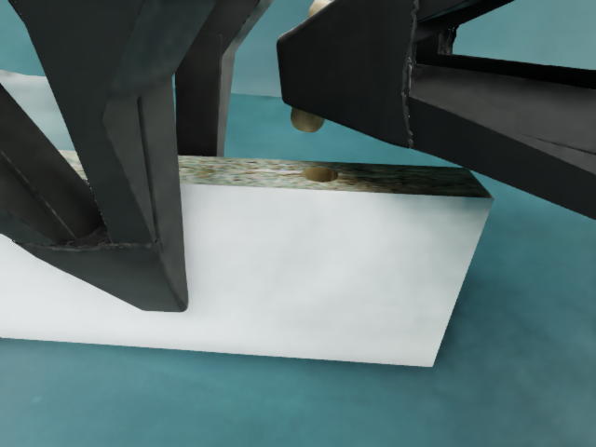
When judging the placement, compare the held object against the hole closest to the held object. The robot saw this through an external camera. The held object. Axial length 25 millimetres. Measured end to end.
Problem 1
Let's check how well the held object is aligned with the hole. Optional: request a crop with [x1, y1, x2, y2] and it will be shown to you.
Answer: [250, 110, 360, 220]
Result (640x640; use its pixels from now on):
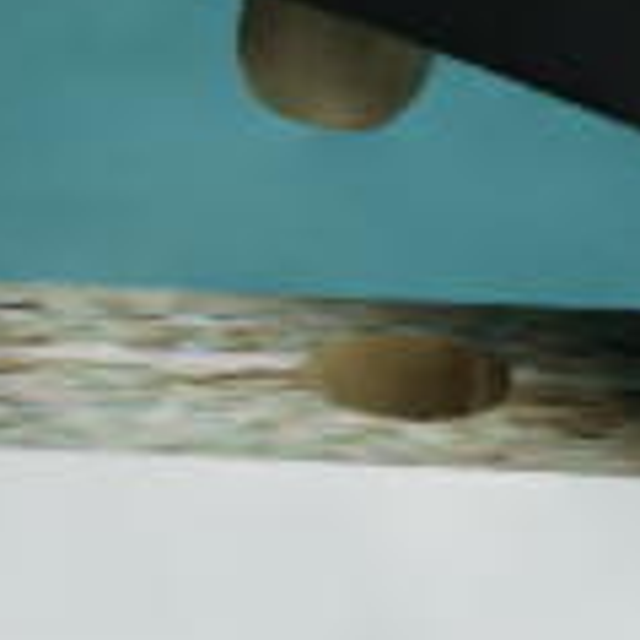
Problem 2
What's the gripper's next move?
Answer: Swing the held object's top 10° left and 6° to the far side, pivoting on its lower end. Shift the held object 3.7 mm right and 7.3 mm to the near side. Then slide it straight in.
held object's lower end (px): [323, 102]
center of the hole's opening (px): [406, 375]
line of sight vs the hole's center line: 66°
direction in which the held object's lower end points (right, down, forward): [-0.18, 0.77, 0.61]
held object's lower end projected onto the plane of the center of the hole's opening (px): [317, 299]
